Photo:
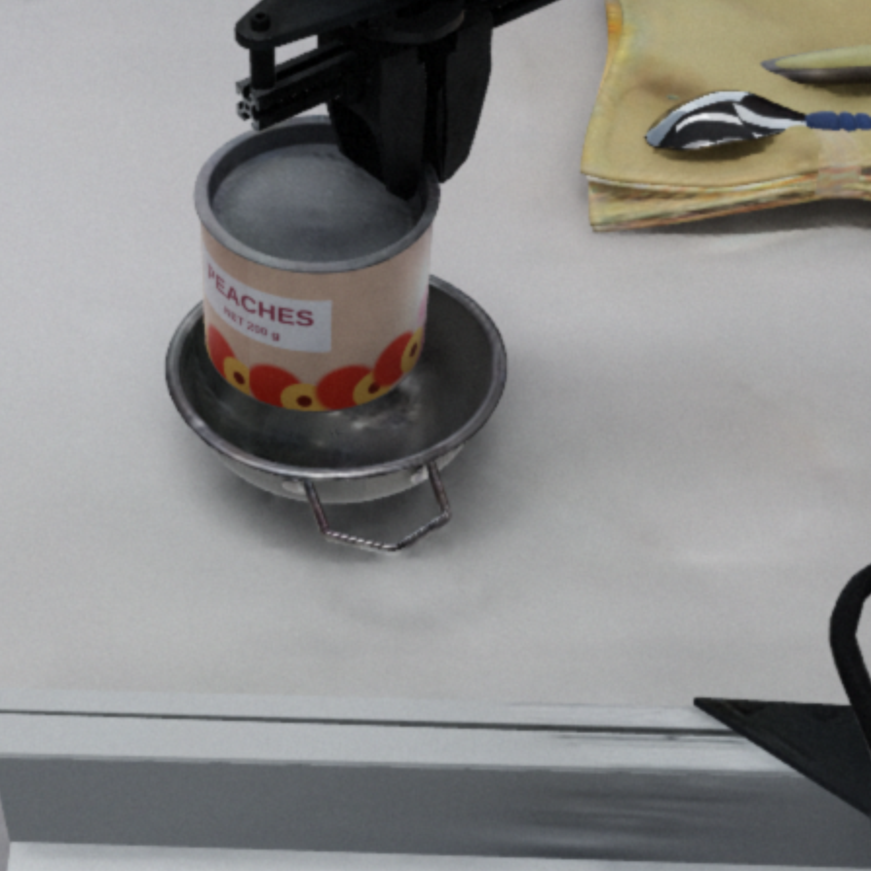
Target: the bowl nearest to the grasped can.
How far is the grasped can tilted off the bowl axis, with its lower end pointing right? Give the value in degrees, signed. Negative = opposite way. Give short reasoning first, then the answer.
Lower end at [314, 335]
50 mm back along its center line: [316, 204]
If it were straight, that would be at [312, 197]
The difference has a component of 4.8 px right
At about 3.65 px/mm, that's 4.8 / 3.65 = 1.3 mm
Its top leans asin(1.3 / 50) = 1° that way, so its lower end points left
Final answer: -1
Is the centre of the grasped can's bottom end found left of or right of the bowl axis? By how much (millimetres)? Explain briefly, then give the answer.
Lower end at [314, 335], bowl at [334, 360]
Gap along the axis ≈ 3.6 mm
Pushed straight in, it lands at [314, 345]
Its miss has a component of 20.4 px left
Scale that way ≈ 3.44 px/mm
Offset = 20.4 / 3.44 = 5.9 mm
Final answer: 5.9 mm left
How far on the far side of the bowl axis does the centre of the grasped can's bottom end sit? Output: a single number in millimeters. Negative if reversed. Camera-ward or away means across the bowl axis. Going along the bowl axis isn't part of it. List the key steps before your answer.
Lower end at [314, 335], bowl at [334, 360]
Gap along the axis ≈ 3.6 mm
Pushed straight in, it lands at [314, 345]
Its miss has a component of 15.3 px away from the camera
Scale that way ≈ 2.23 px/mm
Offset = 15.3 / 2.23 = 6.9 mm
Final answer: 6.9
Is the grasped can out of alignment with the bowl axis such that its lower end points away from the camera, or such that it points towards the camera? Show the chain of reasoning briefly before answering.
If it were straight, the grasped can would be seen about 50° from end-on
It's seen about 46° from end-on
Its top leans 50 - 46 = 4° towards the camera, so its lower end points away from the camera
Final answer: Away
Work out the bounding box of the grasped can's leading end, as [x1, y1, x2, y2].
[205, 262, 423, 413]
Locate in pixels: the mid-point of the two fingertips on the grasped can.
[401, 169]
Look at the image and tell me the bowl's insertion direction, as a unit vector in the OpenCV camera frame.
[0.09, 0.74, 0.67]
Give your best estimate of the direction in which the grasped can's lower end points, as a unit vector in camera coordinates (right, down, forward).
[0.07, 0.69, 0.72]
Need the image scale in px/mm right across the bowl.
3.5
